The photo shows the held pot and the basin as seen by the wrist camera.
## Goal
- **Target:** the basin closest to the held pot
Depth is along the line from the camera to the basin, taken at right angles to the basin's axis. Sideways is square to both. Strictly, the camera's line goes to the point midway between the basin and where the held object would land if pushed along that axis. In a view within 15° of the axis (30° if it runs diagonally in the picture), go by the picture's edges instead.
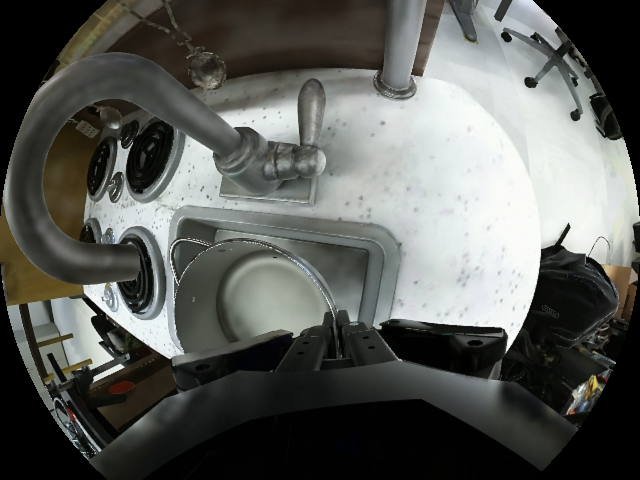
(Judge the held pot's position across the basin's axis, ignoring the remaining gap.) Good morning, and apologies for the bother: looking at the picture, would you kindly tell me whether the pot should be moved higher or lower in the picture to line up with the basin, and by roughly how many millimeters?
Higher, by 14.2 mm
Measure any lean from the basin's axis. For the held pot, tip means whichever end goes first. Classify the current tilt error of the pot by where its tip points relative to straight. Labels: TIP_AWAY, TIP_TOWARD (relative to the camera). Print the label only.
TIP_AWAY
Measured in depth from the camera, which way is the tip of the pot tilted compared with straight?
Away from the camera
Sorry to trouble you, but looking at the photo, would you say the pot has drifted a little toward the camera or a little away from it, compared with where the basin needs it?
toward
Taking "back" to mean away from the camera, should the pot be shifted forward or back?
back
